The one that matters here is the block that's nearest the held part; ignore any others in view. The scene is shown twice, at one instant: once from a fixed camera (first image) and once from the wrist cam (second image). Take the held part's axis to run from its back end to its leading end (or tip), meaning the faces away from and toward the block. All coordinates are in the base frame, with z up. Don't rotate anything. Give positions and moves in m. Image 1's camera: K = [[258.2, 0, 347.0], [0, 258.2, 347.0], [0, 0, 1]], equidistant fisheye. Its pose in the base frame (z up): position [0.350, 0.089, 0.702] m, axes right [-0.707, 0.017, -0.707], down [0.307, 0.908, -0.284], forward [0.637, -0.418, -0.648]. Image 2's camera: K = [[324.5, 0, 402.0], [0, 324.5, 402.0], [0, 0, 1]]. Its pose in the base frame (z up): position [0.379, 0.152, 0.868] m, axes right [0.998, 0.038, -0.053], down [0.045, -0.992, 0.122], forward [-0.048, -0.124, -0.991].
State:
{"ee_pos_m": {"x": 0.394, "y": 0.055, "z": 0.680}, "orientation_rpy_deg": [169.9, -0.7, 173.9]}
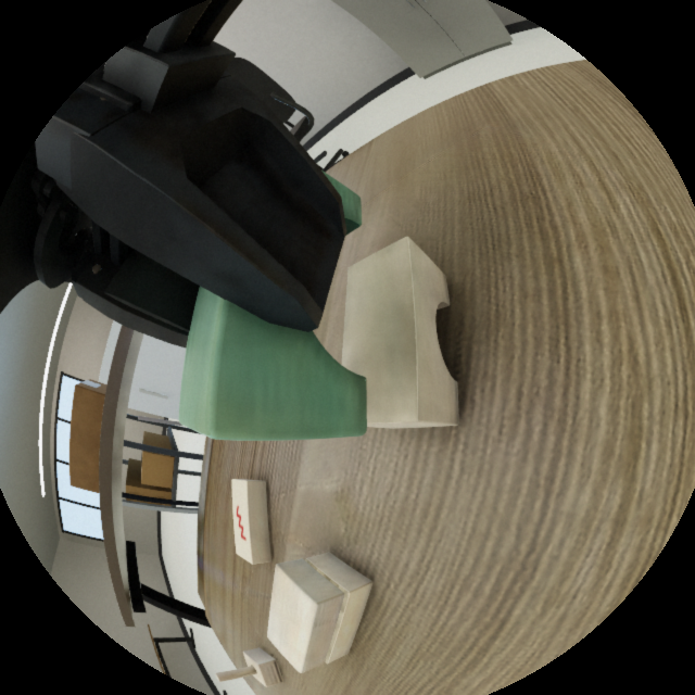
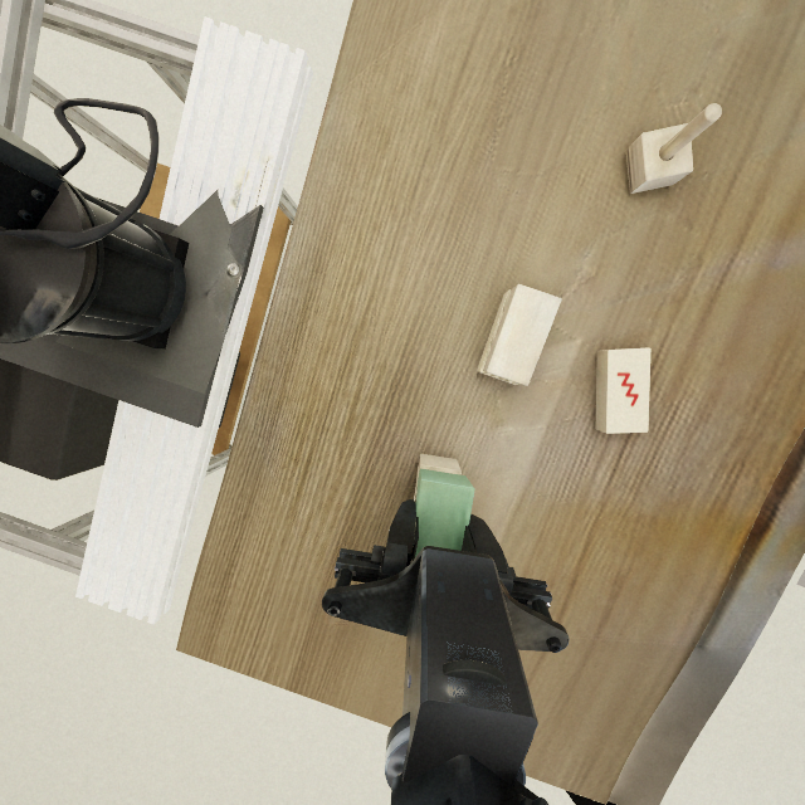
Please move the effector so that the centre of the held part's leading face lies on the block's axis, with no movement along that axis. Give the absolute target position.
{"x": 0.394, "y": 0.051, "z": 0.680}
